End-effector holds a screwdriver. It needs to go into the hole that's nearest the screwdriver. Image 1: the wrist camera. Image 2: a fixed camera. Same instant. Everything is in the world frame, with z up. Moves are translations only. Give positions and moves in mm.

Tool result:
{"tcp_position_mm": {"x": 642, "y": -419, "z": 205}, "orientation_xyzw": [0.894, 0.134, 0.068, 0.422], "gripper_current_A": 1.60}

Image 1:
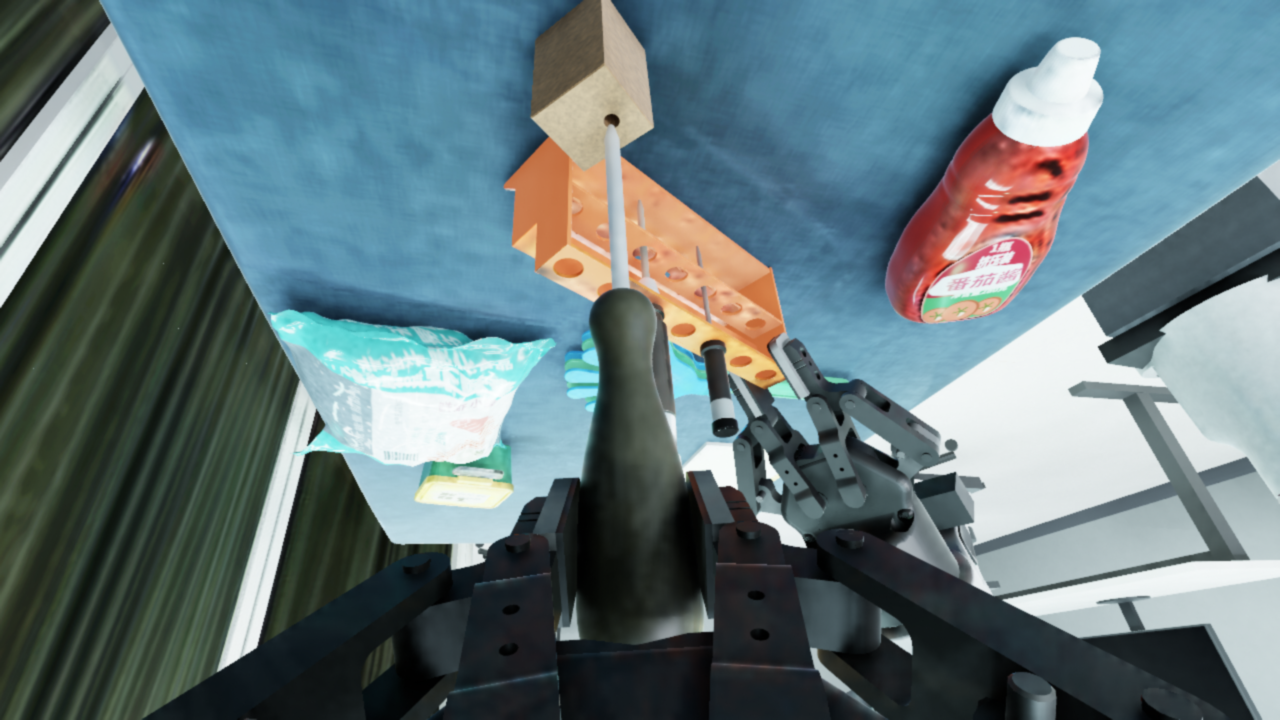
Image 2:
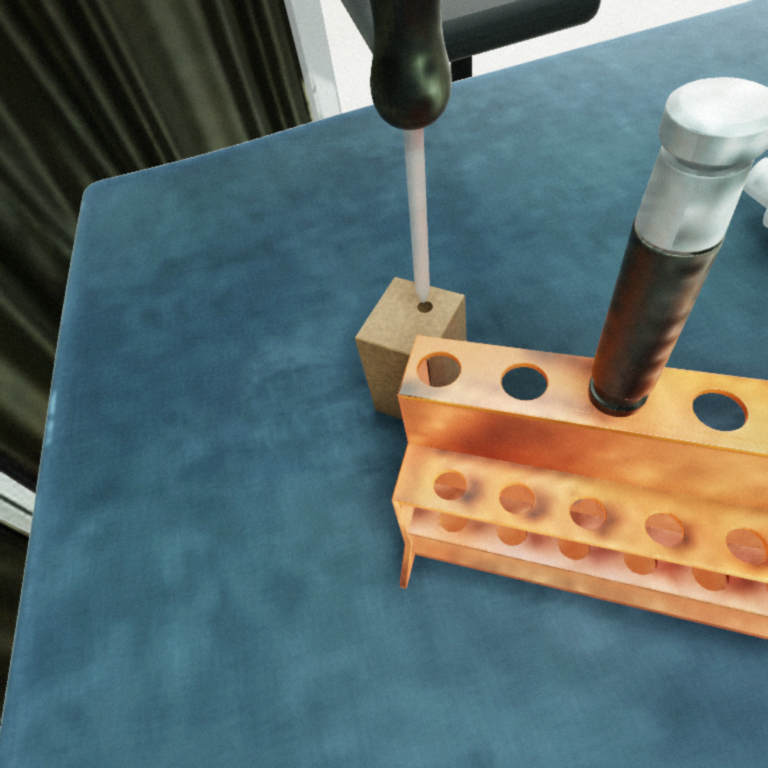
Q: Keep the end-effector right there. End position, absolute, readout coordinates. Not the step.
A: {"x": 642, "y": -419, "z": 205}

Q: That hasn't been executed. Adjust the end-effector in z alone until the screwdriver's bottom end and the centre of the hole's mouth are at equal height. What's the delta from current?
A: {"x": 0, "y": 0, "z": -4}

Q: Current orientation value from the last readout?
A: [0.894, 0.134, 0.068, 0.422]
